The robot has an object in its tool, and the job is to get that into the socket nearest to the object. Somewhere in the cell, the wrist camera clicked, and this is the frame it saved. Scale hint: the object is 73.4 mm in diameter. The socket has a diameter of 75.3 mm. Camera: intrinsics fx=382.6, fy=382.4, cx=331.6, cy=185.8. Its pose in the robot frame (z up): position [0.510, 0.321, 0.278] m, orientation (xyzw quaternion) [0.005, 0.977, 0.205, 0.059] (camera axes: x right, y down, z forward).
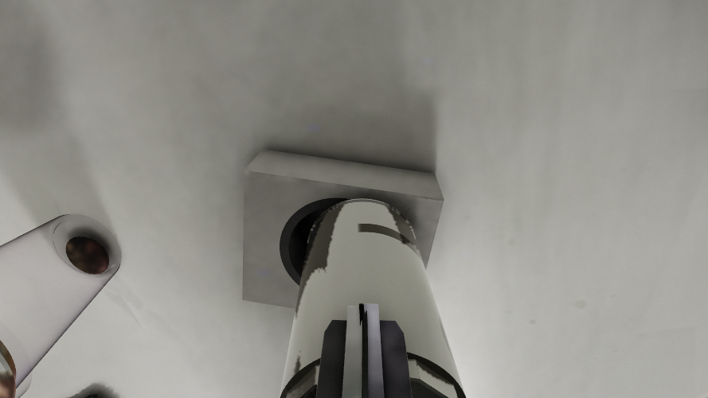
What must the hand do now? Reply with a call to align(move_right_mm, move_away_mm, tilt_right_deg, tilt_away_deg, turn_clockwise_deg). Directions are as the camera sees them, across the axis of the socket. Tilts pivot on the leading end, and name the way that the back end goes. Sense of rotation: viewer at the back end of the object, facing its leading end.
align(-14.6, 14.4, -4, 2, 0)
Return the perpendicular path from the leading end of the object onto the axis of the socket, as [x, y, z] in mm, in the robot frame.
[16.2, 12.6, 0.0]
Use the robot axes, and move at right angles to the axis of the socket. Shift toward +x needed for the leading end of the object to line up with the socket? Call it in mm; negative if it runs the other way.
16.2
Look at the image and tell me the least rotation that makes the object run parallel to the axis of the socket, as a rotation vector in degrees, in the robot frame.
[-1, 4, 0]
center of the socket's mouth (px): (339, 253)
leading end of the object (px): (361, 247)
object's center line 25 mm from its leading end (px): (362, 269)
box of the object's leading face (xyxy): [307, 198, 416, 292]
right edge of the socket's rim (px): (391, 260)
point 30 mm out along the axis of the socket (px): (335, 279)
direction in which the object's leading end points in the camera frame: [0.04, -0.38, 0.92]
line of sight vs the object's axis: 32 degrees
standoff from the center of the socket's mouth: 11.5 mm
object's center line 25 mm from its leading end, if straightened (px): (359, 270)
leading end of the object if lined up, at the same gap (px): (338, 262)
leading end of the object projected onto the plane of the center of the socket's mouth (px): (362, 238)
